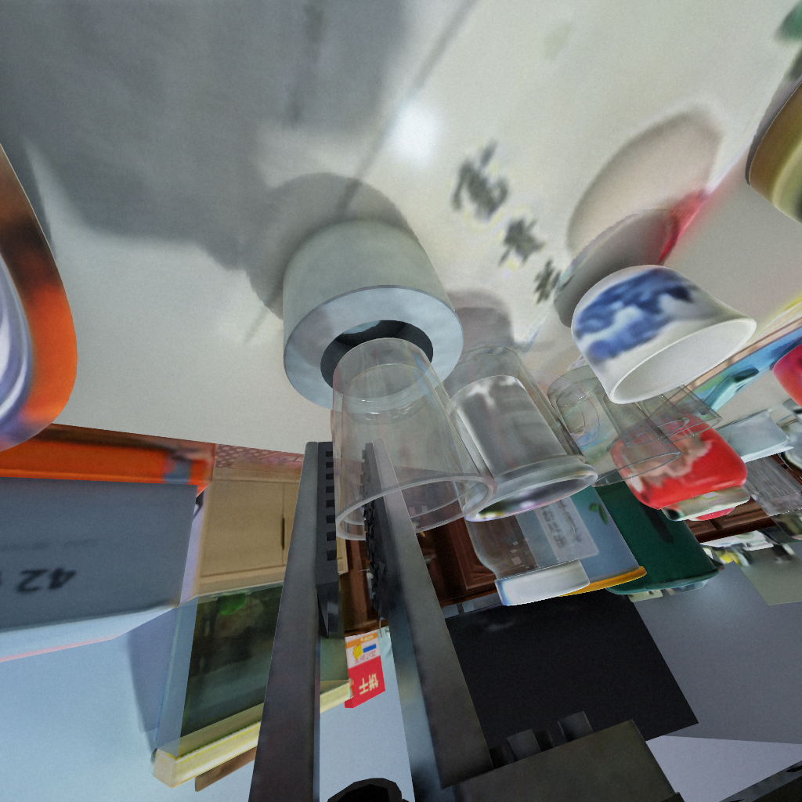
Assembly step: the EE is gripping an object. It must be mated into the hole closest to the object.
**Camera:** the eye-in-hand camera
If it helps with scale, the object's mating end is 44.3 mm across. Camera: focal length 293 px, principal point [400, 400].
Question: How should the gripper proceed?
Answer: Tilt the object's rear end 3° to the far side, pivoting on its leading end. Move the object 2 mm to the near side. Then push it straight in.
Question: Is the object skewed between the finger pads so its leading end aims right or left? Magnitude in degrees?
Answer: 3° left
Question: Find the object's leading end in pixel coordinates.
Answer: [381, 373]
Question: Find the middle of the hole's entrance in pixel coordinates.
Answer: [378, 365]
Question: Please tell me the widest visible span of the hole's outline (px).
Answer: 114
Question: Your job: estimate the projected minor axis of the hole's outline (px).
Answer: 76
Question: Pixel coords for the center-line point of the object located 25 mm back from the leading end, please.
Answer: [394, 425]
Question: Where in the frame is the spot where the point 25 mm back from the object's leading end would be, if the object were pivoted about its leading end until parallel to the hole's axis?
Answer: [394, 427]
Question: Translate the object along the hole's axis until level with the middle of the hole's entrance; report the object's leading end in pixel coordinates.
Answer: [380, 367]
